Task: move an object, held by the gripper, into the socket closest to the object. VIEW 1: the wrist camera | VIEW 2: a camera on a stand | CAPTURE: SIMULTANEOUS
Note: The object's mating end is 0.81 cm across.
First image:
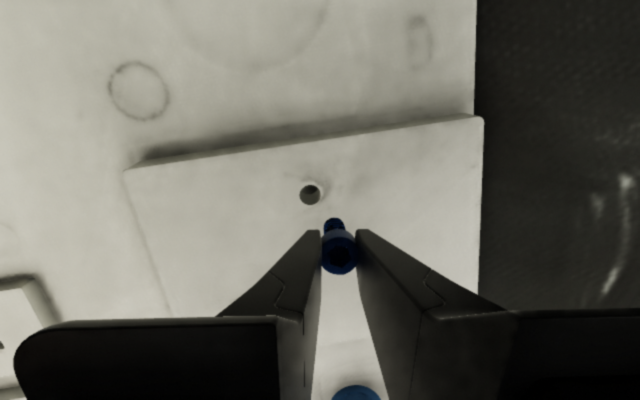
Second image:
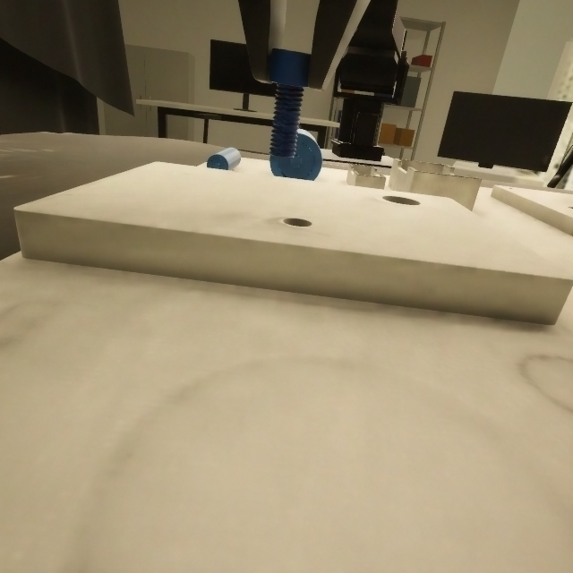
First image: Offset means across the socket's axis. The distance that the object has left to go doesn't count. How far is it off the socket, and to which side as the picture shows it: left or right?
7.2 mm to the right
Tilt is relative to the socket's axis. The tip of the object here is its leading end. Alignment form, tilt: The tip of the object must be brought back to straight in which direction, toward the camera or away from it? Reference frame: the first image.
The tip must be brought back 6.9° toward the camera.
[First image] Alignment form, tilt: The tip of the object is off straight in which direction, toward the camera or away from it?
The tip is off straight by 6.9° away from the camera.
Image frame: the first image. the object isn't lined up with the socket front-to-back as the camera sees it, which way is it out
back, away from the camera
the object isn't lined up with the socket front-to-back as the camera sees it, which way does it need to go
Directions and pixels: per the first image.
forward, toward the camera
